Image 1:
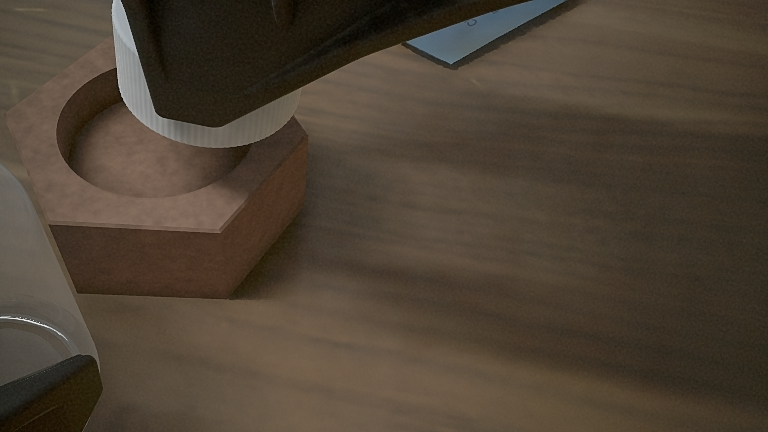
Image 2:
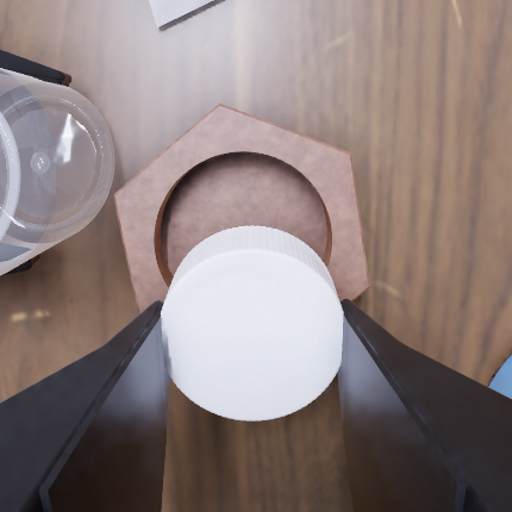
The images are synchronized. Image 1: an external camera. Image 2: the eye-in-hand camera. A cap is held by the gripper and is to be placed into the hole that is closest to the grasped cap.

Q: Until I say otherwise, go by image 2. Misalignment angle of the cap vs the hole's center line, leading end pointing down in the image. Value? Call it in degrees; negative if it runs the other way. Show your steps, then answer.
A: Leading end at (252, 307)
10 mm back along its center line: (252, 325)
If it were straight, that would be at (252, 320)
The difference has a component of 4.6 px down in the image
At about 4.68 px/mm, that's 4.6 / 4.68 = 1.0 mm
Its tail end leans asin(1.0 / 10) = 6° that way, so its leading end points up in the image
=> -6
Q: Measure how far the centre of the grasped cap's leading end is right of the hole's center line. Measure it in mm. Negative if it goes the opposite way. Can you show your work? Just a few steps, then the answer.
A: Leading end at (252, 307), hole at (242, 241)
Gap along the axis ≈ 13.6 mm
Pushed straight in, it lands at (252, 292)
Its miss has a component of 8.2 px right
Scale that way ≈ 4.18 px/mm
Offset = 8.2 / 4.18 = 2.0 mm
=> 2.0
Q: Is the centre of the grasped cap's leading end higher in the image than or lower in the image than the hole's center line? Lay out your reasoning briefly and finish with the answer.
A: Leading end at (252, 307), hole at (242, 241)
Gap along the axis ≈ 13.6 mm
Pushed straight in, it lands at (252, 292)
Its miss has a component of 50.4 px down in the image
Scale that way ≈ 4.1 px/mm
Offset = 50.4 / 4.1 = 12.3 mm
=> lower
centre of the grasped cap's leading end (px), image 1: (212, 81)
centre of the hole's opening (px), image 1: (159, 123)
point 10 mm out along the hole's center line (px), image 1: (153, 89)
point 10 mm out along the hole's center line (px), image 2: (242, 249)
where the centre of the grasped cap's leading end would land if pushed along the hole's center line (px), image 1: (216, 126)
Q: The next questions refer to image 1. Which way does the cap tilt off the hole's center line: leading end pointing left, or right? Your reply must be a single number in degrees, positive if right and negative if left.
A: -5
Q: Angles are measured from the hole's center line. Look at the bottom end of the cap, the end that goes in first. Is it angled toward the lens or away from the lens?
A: away
